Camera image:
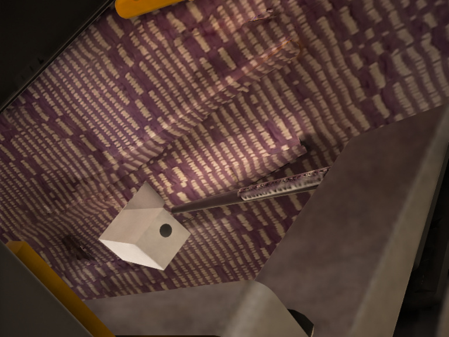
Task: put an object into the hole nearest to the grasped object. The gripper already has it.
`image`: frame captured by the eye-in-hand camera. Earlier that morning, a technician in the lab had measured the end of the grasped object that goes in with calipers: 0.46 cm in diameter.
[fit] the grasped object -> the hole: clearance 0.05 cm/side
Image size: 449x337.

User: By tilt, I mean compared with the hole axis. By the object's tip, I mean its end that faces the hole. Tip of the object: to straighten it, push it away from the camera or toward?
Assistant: Away

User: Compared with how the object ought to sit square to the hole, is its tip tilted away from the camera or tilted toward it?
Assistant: Toward it

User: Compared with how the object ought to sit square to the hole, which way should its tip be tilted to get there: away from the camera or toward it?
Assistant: Away from the camera

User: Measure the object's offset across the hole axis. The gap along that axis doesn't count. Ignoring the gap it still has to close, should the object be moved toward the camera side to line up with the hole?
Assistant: Yes

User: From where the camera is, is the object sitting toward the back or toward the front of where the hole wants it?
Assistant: back

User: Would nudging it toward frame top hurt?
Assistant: Yes

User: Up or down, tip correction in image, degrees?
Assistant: Up 5°
